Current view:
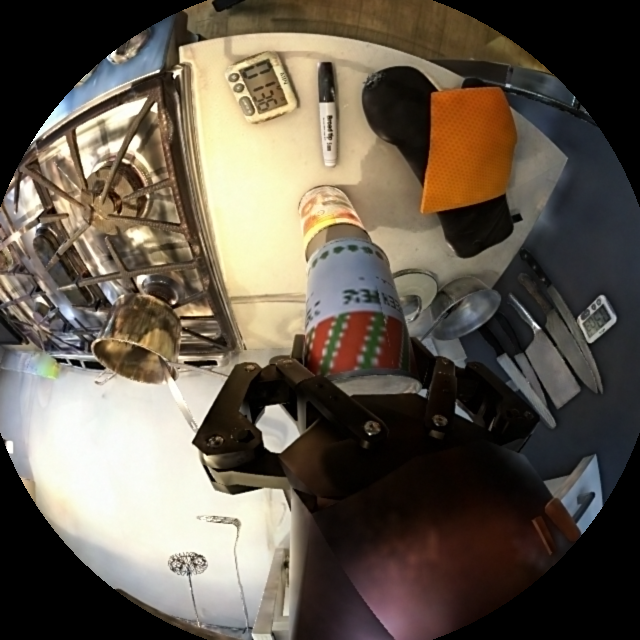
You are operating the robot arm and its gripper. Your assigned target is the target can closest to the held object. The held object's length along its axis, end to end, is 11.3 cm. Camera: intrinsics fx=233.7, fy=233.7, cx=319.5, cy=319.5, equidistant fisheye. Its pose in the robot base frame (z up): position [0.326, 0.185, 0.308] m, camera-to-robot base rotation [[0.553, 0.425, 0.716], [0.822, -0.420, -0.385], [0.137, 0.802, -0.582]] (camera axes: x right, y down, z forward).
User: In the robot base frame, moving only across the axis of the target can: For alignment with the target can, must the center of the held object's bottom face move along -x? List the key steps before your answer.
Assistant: Move right ≈ -2.3 mm, along [0.28, 0.96, 0.00]
Move to the far side ≈ 16.1 mm, along [0.96, -0.28, 0.00]
x: -2.3 × 0.28 + 16.1 × 0.96 = 14.8 mm
Answer: No
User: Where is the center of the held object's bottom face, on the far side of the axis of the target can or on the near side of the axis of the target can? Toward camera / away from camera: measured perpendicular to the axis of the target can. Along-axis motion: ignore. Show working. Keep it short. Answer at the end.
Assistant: Leading end at (348, 272), target can at (339, 252)
Gap along the axis ≈ 48.9 mm
Pushed straight on, it lands at (337, 241)
Its miss has a component of 11.8 px to the near side
Scale that way ≈ 0.73 px/mm
Offset = 11.8 / 0.73 = 16.2 mm
Answer: Near side
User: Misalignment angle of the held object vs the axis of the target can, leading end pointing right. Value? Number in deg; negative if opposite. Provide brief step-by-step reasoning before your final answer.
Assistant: Leading end at (348, 272)
50 mm back along its center line: (353, 316)
If it were straight, that would be at (362, 316)
The difference has a component of 8.1 px left
At about 1.32 px/mm, that's 8.1 / 1.32 = 6.1 mm
Its back end leans asin(6.1 / 50) = 7° that way, so its leading end points right
Answer: 7
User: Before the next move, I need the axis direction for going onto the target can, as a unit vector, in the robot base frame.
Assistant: [0.00, 0.00, -1.00]
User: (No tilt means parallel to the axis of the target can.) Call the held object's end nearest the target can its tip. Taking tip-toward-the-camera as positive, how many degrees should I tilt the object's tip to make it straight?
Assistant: 3 degrees
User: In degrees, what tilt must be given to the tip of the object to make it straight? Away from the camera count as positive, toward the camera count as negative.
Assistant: -3°
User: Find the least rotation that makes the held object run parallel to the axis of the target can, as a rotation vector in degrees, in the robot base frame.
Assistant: [-6, 5, 0]
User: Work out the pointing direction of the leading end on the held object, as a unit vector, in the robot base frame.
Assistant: [0.09, 0.10, -0.99]
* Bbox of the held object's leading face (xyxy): [306, 237, 389, 299]
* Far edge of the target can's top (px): (347, 275)
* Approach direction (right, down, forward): [-0.14, -0.80, 0.58]
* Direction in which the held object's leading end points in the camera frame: [0.00, -0.80, 0.60]
